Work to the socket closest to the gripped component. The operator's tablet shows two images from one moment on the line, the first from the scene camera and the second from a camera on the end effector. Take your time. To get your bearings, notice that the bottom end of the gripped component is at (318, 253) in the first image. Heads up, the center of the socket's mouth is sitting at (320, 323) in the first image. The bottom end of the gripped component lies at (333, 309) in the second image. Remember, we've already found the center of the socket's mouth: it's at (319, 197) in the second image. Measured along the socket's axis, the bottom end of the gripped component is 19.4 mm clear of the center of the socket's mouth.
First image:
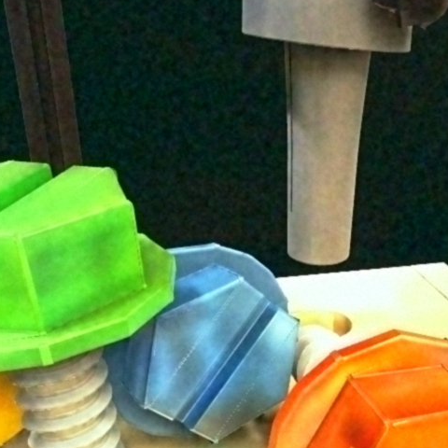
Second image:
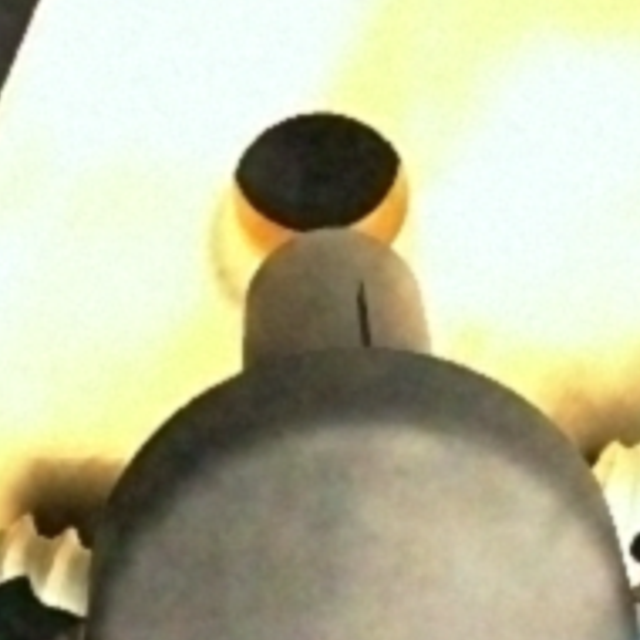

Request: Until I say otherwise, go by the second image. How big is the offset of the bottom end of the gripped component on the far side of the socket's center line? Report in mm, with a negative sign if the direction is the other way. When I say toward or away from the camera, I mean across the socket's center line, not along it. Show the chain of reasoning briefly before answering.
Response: The second image: leading end at (333, 309), socket at (319, 197)
The first image: leading end at (318, 253), socket at (320, 323)
Let g be the gap along the axis, d the offset away from the second image's camera, and s the offset to the right in the second image
s ≈ 0.3 mm
In the second image it looks 8.9 mm out along the axis: 0.34 g + 0.94 d = 8.9
In the first image it looks 16.0 mm out along the axis: 0.87 g - 0.36 d - 0.32 s = 16.0
Solving: g = 19.5 mm, d = 2.4 mm
Answer: 2.4
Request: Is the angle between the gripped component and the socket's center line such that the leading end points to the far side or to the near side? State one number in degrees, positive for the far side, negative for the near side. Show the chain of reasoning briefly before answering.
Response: If it were straight, the gripped component would be seen about 23° from end-on
It's seen about 22° from end-on
Its back end leans 23 - 22 = 1° to the near side, so its leading end points to the far side
Answer: 1
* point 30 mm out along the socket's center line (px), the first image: (326, 207)
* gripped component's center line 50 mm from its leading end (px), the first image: (329, 16)
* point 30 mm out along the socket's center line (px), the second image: (332, 336)
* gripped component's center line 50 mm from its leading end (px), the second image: (359, 630)
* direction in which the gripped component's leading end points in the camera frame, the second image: [-0.01, -0.32, 0.95]
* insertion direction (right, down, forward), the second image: [-0.02, -0.33, 0.94]
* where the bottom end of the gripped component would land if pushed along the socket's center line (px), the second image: (325, 222)
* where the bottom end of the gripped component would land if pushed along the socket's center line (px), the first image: (315, 327)
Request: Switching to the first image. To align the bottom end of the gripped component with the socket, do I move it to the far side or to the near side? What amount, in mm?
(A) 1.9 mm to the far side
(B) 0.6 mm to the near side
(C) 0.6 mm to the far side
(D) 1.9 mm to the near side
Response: A
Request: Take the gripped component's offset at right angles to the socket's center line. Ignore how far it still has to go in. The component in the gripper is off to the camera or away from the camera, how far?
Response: To the camera, 1.9 mm.
